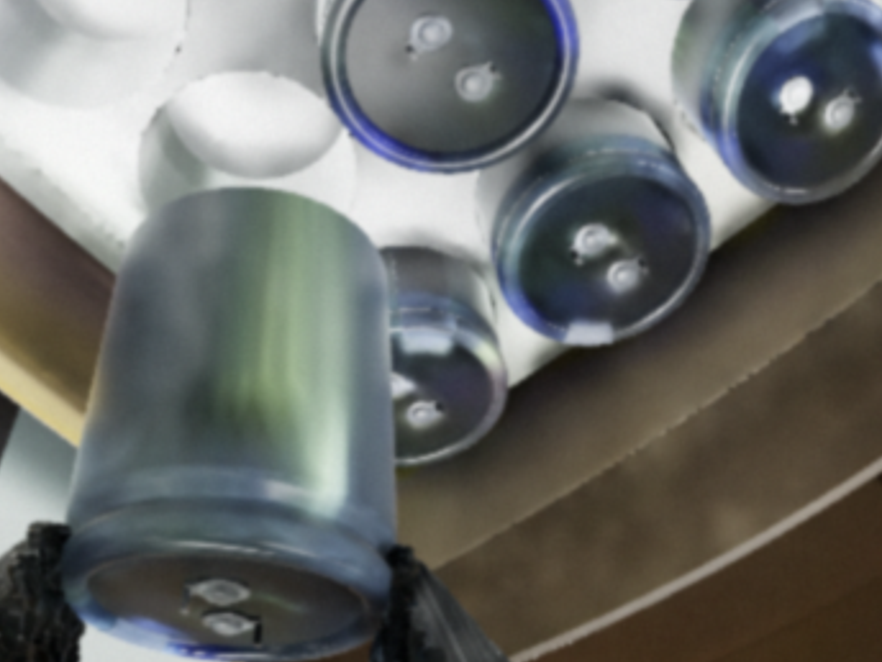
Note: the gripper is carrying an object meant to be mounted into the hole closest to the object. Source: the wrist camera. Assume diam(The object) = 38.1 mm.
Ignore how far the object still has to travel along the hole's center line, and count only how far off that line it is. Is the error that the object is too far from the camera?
No
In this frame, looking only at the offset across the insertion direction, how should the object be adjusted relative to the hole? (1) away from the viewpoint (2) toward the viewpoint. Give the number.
1
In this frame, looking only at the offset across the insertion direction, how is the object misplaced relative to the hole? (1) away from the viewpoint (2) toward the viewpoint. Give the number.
2
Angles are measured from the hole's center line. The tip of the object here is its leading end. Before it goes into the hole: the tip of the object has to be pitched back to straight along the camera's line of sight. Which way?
Away from the lens
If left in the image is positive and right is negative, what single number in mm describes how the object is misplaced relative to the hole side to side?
-3 mm
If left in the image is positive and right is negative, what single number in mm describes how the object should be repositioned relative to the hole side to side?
+3 mm
